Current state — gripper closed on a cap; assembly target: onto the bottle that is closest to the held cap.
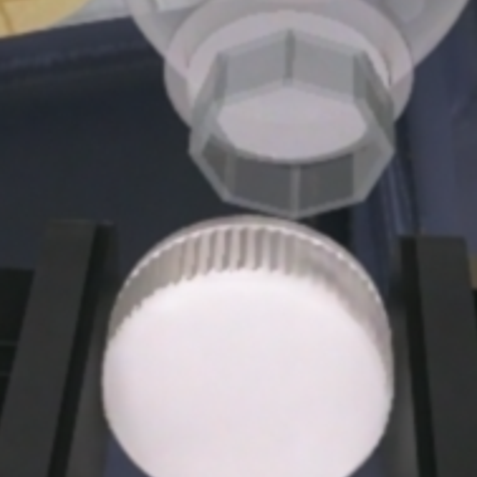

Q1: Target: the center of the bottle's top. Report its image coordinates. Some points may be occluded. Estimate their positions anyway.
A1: (291, 151)

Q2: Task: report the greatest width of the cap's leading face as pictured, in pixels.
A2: 275 px

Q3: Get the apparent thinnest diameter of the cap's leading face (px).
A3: 231 px

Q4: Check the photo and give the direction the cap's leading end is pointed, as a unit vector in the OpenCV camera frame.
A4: [0.06, -0.51, 0.86]

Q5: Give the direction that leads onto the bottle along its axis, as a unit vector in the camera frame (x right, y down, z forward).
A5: [0.07, -0.79, 0.62]

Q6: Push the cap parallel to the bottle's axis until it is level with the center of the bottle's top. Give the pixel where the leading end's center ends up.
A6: (261, 139)

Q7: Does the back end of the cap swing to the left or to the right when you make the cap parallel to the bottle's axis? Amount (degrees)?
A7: Left, 0.1°

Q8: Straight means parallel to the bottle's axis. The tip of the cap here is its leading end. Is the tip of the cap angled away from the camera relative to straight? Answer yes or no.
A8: yes

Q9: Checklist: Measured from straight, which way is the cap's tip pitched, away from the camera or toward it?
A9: The tip is pitched 21.0° away from the camera.

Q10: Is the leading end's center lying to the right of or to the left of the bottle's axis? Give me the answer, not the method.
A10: Left

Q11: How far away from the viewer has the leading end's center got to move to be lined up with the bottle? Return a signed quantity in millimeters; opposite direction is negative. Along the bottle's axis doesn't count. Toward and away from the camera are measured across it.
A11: 2

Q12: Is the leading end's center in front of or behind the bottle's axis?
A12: In front
